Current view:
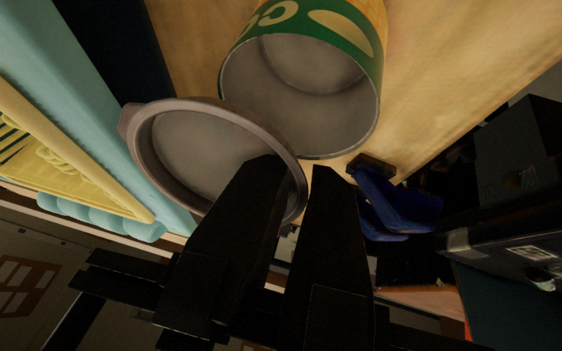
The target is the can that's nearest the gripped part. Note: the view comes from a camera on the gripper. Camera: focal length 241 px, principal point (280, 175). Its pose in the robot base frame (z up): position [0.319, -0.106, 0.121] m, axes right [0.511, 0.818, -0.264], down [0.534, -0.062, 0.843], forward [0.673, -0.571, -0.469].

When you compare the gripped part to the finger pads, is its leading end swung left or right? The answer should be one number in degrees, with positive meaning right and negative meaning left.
0

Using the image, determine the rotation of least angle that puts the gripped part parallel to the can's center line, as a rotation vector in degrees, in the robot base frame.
[7, 8, 0]

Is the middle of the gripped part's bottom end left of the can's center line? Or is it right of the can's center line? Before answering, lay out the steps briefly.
Leading end at (227, 164), can at (294, 110)
Gap along the axis ≈ 30.2 mm
Pushed straight in, it lands at (252, 107)
Its miss has a component of 40.3 px left
Scale that way ≈ 2.38 px/mm
Offset = 40.3 / 2.38 = 16.9 mm
So: left

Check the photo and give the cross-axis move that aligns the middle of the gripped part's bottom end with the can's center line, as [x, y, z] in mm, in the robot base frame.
[7.1, 17.6, 0.0]

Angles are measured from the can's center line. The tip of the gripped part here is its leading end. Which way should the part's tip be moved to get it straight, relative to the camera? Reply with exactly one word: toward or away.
toward

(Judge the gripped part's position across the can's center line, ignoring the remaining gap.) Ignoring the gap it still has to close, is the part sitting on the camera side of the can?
No

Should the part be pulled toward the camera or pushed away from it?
pulled

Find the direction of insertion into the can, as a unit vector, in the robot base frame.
[0.00, 0.00, -1.00]
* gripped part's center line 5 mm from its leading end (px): (222, 174)
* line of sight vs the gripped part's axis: 54 deg
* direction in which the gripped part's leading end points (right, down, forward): [0.23, -0.75, 0.62]
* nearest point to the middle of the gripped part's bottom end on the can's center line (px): (274, 171)
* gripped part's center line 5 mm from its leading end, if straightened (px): (222, 175)
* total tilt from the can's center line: 11 deg
